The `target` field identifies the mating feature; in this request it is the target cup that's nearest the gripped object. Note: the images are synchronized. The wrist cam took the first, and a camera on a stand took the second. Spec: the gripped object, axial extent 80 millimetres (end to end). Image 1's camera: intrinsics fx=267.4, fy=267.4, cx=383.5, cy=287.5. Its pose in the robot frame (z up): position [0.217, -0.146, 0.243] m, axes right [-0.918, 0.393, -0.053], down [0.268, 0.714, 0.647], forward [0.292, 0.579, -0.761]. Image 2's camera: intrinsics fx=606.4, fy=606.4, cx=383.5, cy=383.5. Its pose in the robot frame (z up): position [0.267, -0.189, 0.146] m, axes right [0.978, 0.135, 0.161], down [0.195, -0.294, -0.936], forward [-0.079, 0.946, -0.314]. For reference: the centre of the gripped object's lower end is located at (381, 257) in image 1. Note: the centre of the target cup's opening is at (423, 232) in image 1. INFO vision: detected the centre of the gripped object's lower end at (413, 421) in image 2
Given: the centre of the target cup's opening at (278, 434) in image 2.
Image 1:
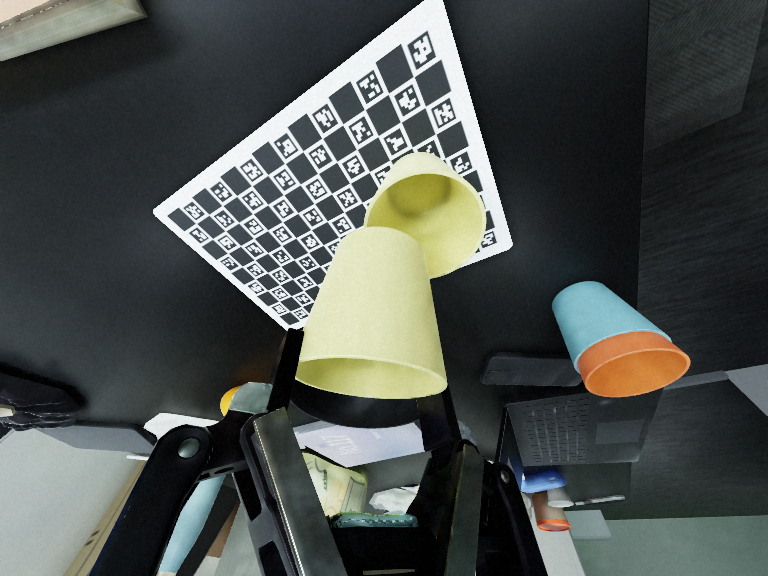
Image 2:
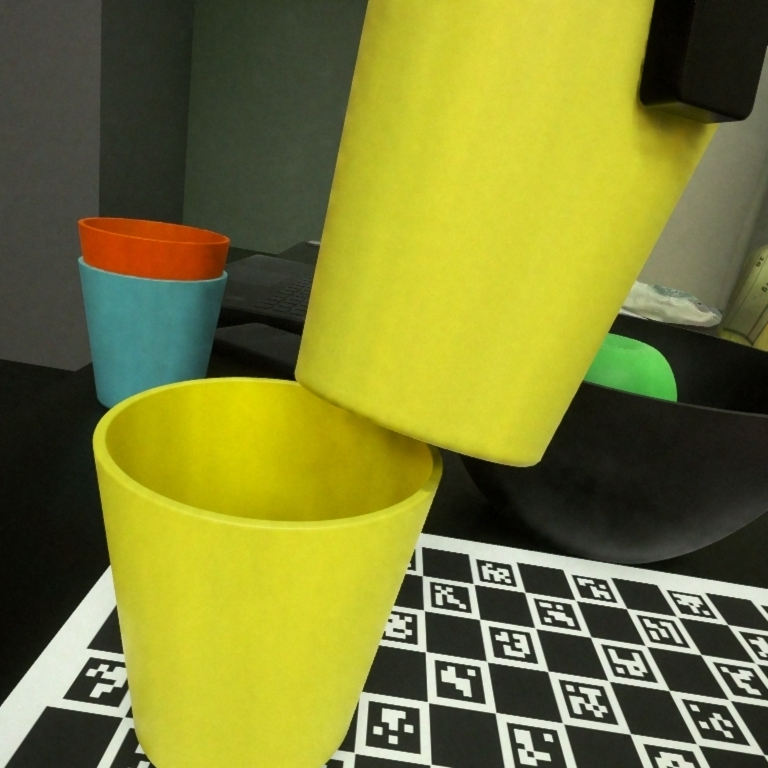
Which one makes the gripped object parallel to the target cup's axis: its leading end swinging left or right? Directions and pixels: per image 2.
Right
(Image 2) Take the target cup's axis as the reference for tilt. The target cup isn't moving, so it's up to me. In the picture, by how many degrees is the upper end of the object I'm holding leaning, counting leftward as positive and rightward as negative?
-10°
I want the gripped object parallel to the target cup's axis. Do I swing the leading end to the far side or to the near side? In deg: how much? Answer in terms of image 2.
14 degrees to the far side
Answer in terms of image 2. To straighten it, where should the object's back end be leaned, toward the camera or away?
It should be leaned toward the camera.
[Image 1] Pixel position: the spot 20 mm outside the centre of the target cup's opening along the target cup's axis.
(425, 249)
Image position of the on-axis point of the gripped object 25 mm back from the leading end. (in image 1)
(377, 289)
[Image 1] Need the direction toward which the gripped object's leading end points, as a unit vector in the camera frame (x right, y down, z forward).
[0.08, -0.84, 0.54]
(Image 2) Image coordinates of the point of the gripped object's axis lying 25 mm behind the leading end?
(450, 317)
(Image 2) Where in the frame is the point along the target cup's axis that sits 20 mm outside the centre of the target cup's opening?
(287, 352)
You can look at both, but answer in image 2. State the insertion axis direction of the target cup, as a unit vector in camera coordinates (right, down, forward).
[-0.16, 0.94, 0.31]
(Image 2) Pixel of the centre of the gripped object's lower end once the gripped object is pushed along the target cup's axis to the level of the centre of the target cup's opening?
(406, 456)
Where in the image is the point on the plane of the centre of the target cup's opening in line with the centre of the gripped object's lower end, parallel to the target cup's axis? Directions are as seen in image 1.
(382, 249)
